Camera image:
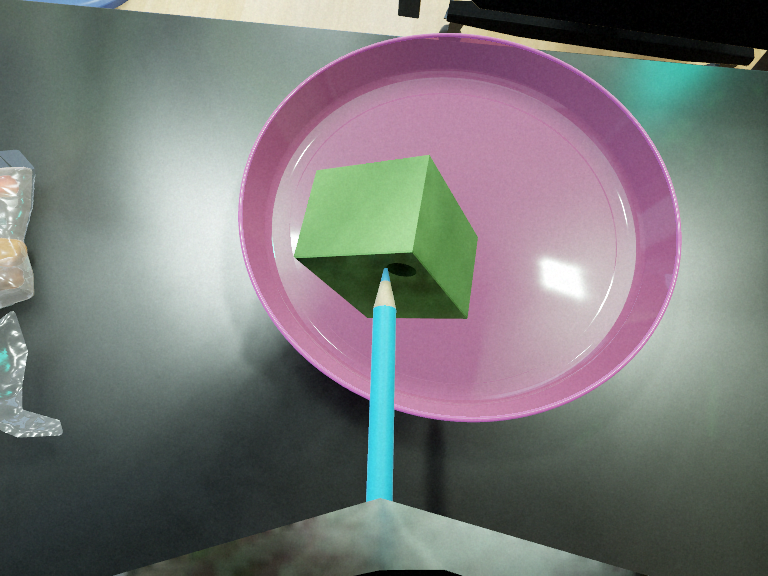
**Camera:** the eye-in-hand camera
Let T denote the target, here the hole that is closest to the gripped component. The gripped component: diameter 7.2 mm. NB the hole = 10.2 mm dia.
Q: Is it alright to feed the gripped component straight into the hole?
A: No. Swing the gripped component's rear end 9° to the left, pivoting on its leading end. Move the gripped component 5 mm to the right and 4 mm away from the viewer. Then guide it straight in.
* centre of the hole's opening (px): x=401, y=270
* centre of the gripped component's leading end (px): x=385, y=267
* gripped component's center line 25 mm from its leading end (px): x=383, y=341
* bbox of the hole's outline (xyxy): [386, 263, 416, 276]
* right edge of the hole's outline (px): x=416, y=272
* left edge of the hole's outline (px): x=386, y=267
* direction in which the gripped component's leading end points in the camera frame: [0.03, -0.92, 0.40]
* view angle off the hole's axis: 66°
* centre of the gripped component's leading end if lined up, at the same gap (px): x=400, y=275
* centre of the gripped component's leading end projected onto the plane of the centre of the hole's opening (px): x=387, y=262
